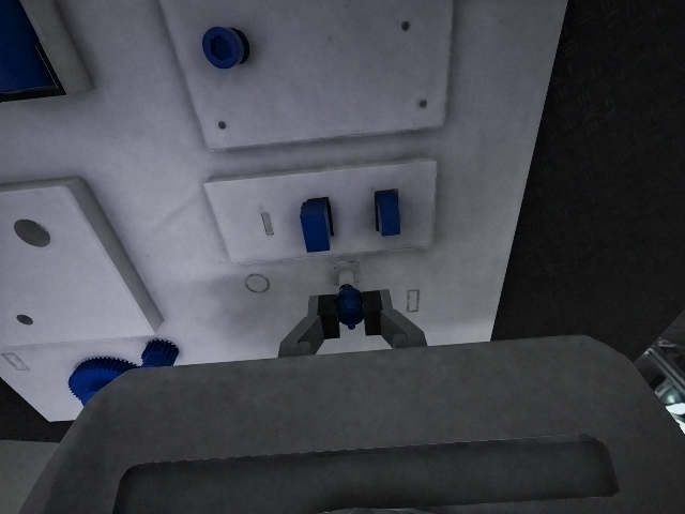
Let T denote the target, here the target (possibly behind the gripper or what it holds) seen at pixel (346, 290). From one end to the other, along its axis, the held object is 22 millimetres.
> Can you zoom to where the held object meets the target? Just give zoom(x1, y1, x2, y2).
zoom(300, 240, 410, 350)
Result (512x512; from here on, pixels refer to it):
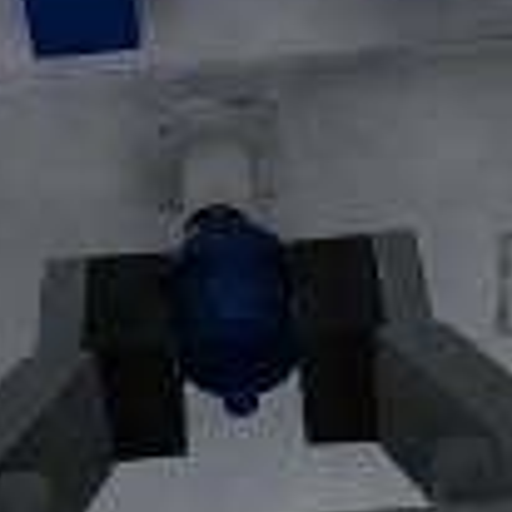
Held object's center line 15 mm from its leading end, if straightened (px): (236, 357)
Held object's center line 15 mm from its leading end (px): (238, 359)
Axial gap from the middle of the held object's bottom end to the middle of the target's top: 11.5 mm
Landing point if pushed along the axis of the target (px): (230, 205)
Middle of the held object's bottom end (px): (232, 267)
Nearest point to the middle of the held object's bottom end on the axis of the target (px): (220, 295)
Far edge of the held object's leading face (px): (234, 311)
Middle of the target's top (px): (218, 233)

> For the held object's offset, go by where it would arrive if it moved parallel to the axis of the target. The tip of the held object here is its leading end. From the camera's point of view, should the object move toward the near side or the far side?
Toward the far side.

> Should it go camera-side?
No.
